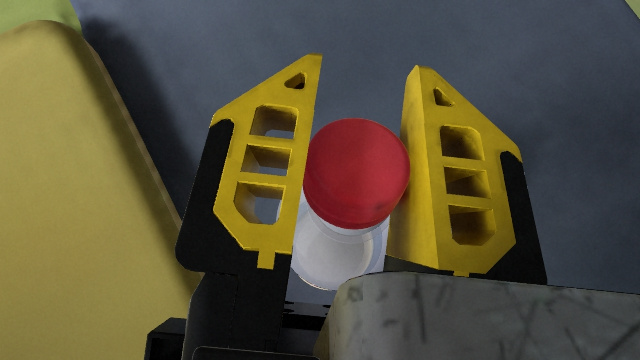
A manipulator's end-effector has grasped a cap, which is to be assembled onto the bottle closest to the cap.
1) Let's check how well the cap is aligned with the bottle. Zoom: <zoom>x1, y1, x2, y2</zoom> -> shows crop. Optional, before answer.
<zoom>290, 150, 460, 320</zoom>
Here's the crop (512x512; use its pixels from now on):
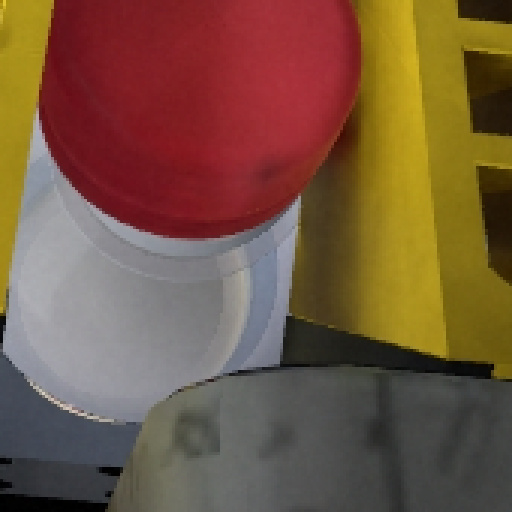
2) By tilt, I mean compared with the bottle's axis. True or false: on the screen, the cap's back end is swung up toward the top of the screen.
True
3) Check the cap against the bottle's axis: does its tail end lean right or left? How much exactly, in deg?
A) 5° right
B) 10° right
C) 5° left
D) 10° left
A
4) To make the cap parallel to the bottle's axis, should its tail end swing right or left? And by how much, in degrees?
left, 5°
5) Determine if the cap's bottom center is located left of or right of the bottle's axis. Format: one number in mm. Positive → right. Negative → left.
-2
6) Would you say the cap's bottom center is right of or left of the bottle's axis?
left
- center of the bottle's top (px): [194, 120]
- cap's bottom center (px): [182, 105]
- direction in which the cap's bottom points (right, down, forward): [-0.10, 0.48, 0.87]
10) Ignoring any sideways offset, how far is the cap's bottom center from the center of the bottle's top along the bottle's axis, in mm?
Unclear from nearly end-on: about 0 to 10 mm. A side view would help.
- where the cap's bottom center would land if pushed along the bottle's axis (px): [178, 116]
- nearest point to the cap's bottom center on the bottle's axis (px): [199, 109]
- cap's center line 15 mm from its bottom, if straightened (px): [195, 70]
